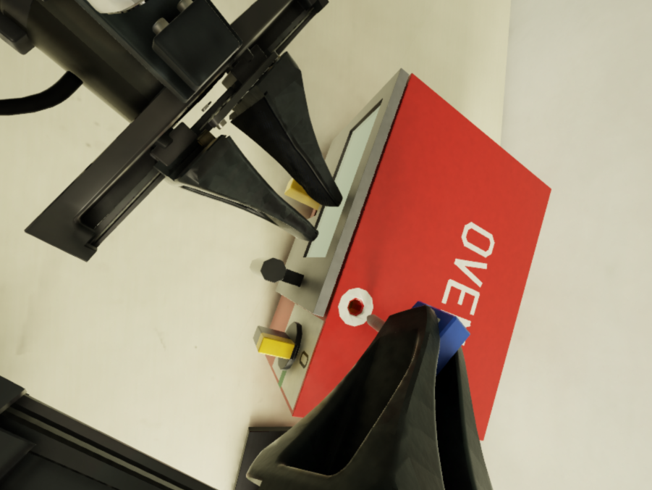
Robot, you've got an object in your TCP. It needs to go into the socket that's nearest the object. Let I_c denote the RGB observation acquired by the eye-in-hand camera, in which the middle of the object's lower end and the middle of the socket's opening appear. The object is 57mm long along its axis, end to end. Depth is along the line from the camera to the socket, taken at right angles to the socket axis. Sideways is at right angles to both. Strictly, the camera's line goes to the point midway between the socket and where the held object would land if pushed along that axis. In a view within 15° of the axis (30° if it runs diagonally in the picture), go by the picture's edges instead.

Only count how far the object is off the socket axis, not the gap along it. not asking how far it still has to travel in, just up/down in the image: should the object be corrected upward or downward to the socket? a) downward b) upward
b
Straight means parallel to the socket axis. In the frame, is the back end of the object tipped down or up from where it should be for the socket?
down
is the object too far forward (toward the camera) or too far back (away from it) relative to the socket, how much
too far back, 7.3 mm
